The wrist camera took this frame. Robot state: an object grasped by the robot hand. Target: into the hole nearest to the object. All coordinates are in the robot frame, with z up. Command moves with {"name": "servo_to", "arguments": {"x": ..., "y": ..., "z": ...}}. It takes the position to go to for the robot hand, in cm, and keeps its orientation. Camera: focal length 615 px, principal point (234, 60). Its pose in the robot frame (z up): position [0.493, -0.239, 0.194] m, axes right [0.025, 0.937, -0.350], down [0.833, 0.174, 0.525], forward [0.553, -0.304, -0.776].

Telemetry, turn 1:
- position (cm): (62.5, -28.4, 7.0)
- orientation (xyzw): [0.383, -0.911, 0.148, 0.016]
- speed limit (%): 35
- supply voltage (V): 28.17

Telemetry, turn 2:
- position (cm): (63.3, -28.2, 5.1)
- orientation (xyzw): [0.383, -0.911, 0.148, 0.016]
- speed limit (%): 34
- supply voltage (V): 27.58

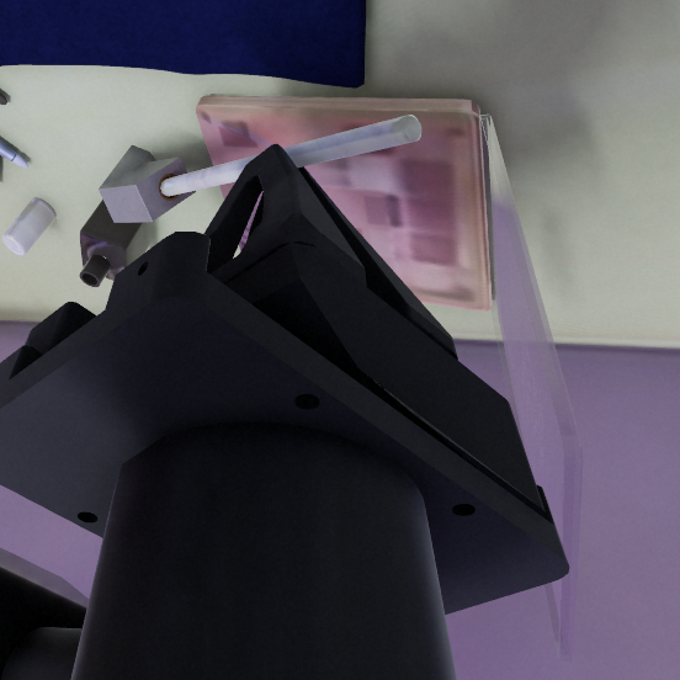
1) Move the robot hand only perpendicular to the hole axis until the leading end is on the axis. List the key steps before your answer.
Now at (63.3, -28.2, 5.1)
Move by (0.1, 0.1, -0.1)
x: 63.3 + 0.1 = 63.4
y: -28.2 + 0.1 = -28.1
z: 5.1 - 0.1 = 5.0
=> {"name": "servo_to", "arguments": {"x": 63.4, "y": -28.1, "z": 5.0}}
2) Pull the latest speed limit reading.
34%
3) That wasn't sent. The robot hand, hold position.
{"name": "servo_to", "arguments": {"x": 63.3, "y": -28.2, "z": 5.1}}
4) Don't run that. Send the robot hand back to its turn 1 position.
{"name": "servo_to", "arguments": {"x": 62.5, "y": -28.4, "z": 7.0}}
